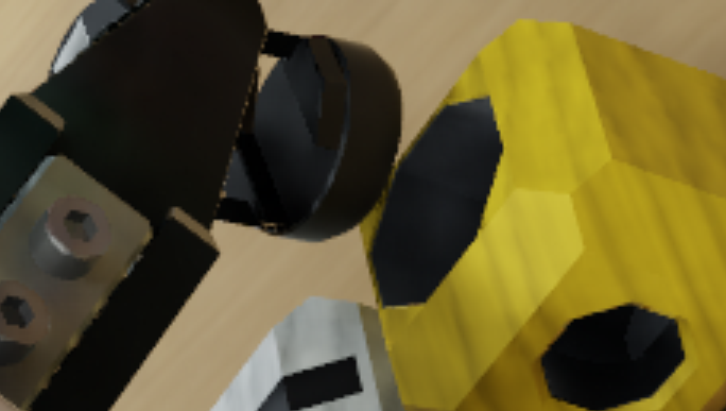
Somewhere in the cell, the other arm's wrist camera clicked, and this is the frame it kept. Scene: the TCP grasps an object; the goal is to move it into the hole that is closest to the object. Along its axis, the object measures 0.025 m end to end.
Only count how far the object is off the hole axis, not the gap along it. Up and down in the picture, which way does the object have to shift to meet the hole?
Down
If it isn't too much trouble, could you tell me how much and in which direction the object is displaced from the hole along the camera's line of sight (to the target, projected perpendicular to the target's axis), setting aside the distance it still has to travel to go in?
6.1 mm away from the camera
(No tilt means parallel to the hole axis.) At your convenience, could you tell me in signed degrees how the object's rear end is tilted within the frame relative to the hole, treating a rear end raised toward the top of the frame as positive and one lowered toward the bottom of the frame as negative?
-7°
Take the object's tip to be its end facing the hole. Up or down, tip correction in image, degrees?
Down 7°
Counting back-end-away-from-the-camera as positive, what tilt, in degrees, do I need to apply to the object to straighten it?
5 degrees
